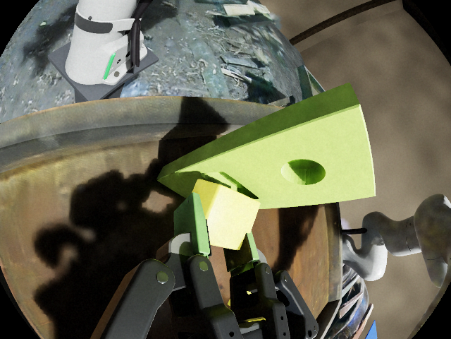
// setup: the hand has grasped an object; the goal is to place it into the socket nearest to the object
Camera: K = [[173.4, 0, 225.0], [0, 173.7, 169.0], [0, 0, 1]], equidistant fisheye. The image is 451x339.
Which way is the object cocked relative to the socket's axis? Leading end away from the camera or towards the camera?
towards

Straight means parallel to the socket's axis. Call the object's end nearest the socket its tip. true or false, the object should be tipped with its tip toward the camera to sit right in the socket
false

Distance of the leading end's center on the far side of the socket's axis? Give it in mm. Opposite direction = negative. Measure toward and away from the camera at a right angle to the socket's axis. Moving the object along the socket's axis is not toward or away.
-6.6

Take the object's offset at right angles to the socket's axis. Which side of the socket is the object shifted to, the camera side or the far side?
The camera side, 6.6 mm.

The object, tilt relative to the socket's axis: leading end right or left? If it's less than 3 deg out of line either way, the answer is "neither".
neither

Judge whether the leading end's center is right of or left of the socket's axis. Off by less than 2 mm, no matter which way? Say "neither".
neither
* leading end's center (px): (230, 190)
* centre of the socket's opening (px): (229, 186)
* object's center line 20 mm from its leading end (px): (219, 221)
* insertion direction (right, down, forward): [0.29, -0.82, 0.49]
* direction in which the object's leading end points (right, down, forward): [0.33, -0.92, 0.21]
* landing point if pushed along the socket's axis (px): (232, 183)
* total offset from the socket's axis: 6.6 mm
